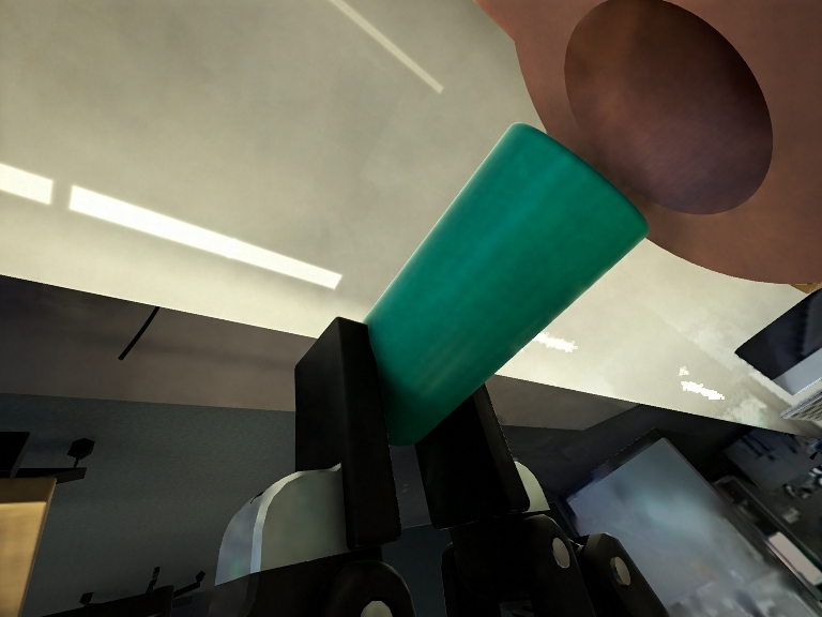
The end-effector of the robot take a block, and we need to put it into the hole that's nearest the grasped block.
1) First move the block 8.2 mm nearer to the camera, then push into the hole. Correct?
No. Swing the block's tail end 9.6° toward the top of the picture and 13.6° nearer to the camera, pivoting on its leading end. Then make that move, and push it straight in.
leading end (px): [580, 175]
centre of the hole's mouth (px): [645, 123]
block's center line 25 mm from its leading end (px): [479, 285]
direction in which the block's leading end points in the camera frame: [0.58, -0.70, -0.42]
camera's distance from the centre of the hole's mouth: 6.2 cm
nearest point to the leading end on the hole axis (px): [599, 160]
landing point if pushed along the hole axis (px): [618, 144]
